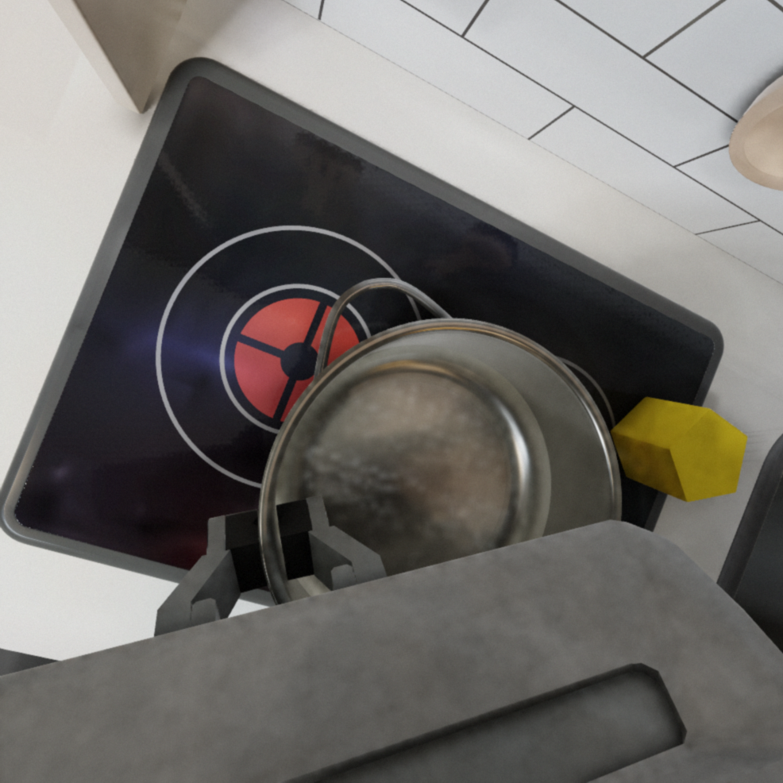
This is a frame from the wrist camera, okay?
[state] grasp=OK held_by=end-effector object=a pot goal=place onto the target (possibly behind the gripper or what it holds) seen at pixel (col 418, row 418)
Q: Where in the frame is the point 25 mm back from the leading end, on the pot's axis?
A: (430, 493)
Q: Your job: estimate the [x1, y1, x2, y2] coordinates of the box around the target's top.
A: [7, 70, 718, 676]
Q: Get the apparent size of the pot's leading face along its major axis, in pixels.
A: 239
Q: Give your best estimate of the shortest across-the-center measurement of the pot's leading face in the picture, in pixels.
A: 224
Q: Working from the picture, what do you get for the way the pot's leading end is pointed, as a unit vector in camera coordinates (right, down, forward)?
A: [-0.26, 0.04, 0.96]
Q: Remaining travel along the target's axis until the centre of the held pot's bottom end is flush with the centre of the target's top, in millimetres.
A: 12 mm
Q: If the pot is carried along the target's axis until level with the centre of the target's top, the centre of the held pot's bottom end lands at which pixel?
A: (404, 475)
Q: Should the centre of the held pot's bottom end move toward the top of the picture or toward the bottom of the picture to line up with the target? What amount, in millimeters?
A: 25 mm up
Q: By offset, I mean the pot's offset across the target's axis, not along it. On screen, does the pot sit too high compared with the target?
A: No
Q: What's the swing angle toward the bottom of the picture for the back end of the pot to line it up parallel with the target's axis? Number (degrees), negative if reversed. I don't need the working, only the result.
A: 7
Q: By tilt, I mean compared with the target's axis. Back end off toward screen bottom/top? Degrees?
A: Toward screen top, 7°
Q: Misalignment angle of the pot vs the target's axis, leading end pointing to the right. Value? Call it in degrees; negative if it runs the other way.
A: -1
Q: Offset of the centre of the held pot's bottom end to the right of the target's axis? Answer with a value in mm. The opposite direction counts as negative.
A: -6
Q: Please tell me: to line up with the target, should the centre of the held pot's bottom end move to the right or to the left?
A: right
